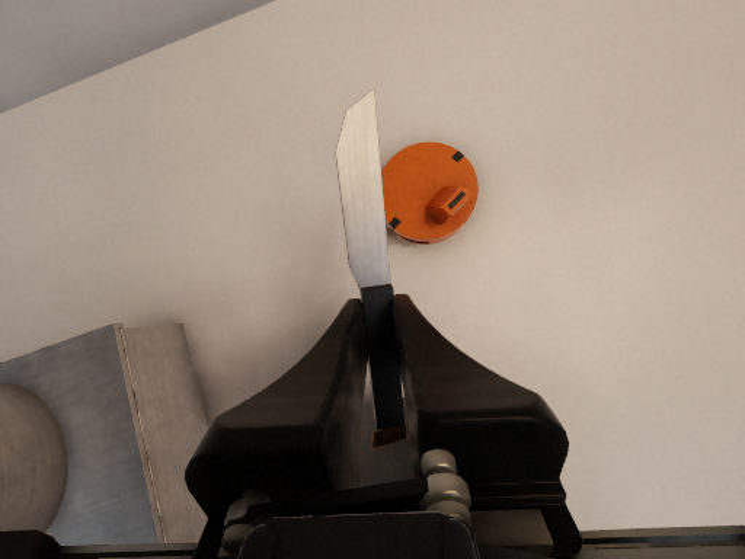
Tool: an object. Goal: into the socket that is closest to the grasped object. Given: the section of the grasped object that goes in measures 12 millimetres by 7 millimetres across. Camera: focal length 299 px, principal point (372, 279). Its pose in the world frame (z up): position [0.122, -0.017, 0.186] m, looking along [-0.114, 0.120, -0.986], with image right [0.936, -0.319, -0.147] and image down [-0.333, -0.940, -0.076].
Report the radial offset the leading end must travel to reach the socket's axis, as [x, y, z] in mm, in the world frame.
[-2.2, 0.1, -0.3]

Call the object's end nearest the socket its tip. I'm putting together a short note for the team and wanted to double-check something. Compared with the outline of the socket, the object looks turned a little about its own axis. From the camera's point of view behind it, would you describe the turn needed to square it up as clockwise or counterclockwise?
Clockwise

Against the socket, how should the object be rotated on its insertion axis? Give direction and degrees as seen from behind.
Clockwise 11°

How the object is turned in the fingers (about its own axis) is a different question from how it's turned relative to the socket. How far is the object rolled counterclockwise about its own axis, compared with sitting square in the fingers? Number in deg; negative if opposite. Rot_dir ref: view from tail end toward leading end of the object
+11

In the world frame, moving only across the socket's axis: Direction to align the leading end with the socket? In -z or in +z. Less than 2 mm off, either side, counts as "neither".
neither

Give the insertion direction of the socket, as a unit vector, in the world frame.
[0.00, -0.97, -0.26]

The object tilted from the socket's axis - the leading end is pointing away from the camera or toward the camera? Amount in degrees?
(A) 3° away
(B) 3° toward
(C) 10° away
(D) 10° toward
C

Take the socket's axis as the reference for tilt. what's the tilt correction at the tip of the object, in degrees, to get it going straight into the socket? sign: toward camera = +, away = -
+10°

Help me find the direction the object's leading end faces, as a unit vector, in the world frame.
[-0.26, -0.90, -0.36]
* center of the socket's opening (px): (389, 435)
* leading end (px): (389, 422)
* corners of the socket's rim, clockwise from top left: (374, 432), (405, 423), (406, 438), (372, 448)
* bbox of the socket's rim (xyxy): [372, 423, 406, 448]
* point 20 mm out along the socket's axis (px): (373, 395)
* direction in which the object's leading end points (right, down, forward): [0.10, 0.96, 0.27]
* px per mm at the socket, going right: 2.3
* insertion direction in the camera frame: [0.35, 0.93, 0.14]
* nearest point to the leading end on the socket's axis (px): (384, 423)
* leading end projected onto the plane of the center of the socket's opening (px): (394, 434)
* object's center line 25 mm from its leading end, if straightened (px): (369, 371)
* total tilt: 16°
